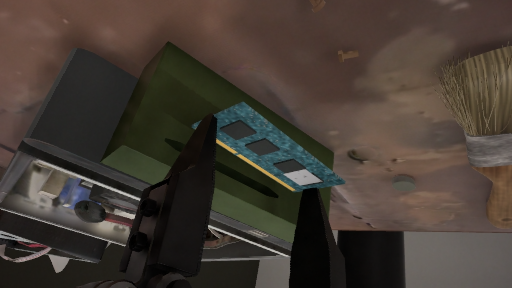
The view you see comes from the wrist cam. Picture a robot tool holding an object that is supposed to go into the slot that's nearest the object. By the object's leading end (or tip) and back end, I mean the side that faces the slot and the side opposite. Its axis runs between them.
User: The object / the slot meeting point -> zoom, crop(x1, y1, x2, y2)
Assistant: crop(140, 78, 350, 288)
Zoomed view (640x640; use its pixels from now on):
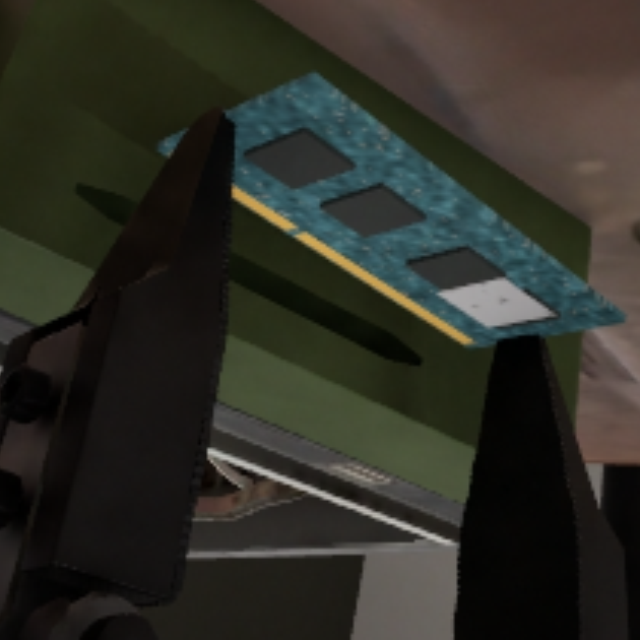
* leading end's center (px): [332, 258]
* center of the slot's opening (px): [267, 284]
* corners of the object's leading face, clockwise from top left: [157, 142], [469, 343], [469, 349], [155, 149]
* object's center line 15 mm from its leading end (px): [407, 237]
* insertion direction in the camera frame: [-0.64, 0.27, 0.72]
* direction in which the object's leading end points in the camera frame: [-0.72, 0.23, 0.66]
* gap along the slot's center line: 14.8 mm
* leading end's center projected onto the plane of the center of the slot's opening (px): [275, 279]
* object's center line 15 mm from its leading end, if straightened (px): [398, 233]

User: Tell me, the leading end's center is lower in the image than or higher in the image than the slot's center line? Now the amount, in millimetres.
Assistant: 0.3 mm higher

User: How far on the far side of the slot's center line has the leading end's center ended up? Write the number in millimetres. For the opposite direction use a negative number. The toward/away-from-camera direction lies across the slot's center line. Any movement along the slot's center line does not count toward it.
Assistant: 2.0

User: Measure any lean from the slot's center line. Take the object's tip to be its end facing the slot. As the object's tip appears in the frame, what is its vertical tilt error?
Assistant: Tip tilted up

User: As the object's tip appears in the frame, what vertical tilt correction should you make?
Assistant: Tip tilted down

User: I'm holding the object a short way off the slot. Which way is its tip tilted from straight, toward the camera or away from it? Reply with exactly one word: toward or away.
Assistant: toward

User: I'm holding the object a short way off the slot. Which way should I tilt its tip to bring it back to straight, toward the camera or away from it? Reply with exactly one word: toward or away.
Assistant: away
